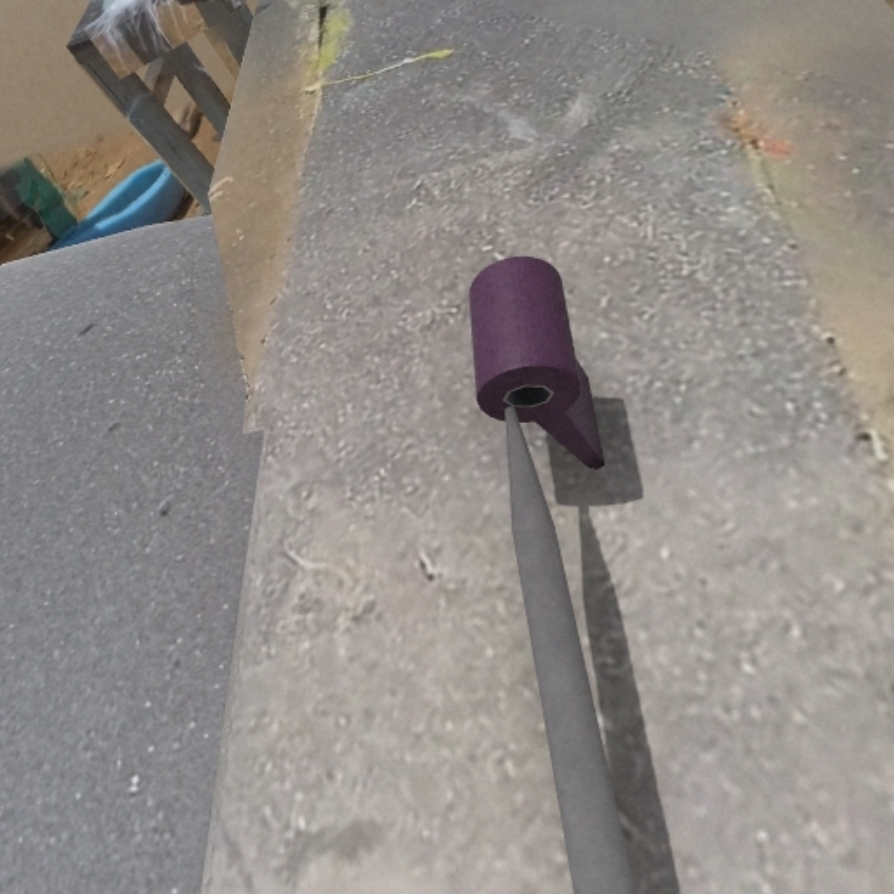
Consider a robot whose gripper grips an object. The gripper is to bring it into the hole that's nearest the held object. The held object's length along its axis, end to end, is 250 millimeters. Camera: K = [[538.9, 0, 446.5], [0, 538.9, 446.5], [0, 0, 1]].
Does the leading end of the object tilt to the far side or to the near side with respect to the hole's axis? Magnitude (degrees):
9° to the near side
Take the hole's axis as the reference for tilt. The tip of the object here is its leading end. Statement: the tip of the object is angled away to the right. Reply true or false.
false
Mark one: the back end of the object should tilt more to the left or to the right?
left
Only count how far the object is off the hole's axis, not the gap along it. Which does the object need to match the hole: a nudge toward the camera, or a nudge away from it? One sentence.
It needs a nudge toward the camera.
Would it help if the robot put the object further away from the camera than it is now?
No
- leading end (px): (509, 408)
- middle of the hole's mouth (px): (528, 396)
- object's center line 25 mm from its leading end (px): (533, 530)
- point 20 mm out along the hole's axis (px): (539, 488)
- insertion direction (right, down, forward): [-0.03, -0.88, 0.47]
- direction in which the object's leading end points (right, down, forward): [-0.13, -0.93, 0.34]
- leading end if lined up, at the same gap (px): (529, 402)
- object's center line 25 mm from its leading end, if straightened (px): (522, 526)
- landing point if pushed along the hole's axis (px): (509, 402)
